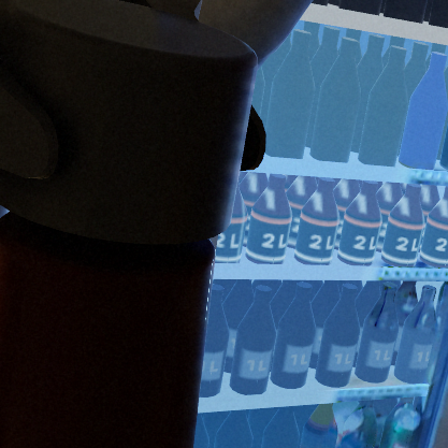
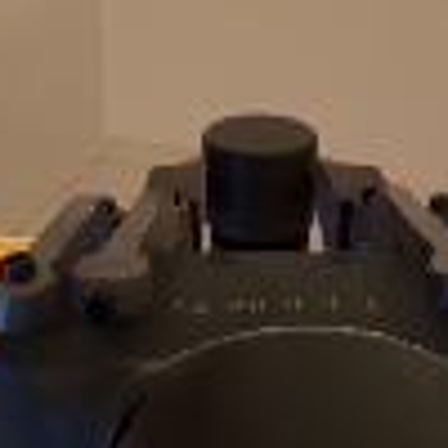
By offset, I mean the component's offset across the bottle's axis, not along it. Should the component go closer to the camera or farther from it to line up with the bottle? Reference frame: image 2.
Farther
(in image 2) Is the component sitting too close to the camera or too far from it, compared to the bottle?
Too close
